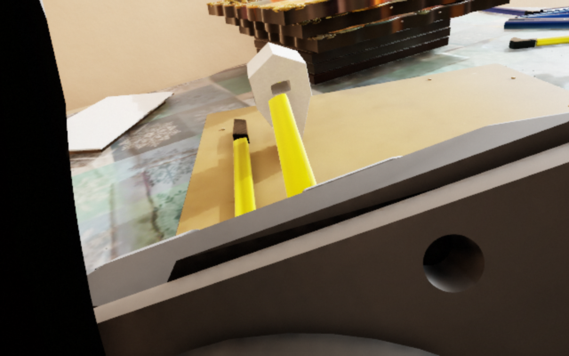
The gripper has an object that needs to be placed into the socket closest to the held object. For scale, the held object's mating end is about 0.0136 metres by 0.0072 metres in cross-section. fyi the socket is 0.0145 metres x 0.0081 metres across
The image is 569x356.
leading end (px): [278, 100]
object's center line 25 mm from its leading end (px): [282, 117]
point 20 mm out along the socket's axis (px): [284, 95]
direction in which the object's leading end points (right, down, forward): [-0.12, -0.60, 0.79]
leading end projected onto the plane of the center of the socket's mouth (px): [275, 90]
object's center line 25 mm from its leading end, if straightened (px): [282, 113]
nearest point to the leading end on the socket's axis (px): [284, 96]

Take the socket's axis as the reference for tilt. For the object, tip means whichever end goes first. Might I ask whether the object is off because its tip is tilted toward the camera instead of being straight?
Yes

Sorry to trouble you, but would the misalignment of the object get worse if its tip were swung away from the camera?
No

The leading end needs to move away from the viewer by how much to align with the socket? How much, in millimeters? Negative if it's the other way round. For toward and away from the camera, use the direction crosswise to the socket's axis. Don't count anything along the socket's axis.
-1

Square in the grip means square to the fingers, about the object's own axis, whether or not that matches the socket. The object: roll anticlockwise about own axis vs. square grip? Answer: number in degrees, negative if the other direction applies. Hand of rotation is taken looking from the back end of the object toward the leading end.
5

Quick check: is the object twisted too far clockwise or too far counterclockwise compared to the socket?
counterclockwise

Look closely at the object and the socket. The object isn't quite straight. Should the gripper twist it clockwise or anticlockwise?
clockwise
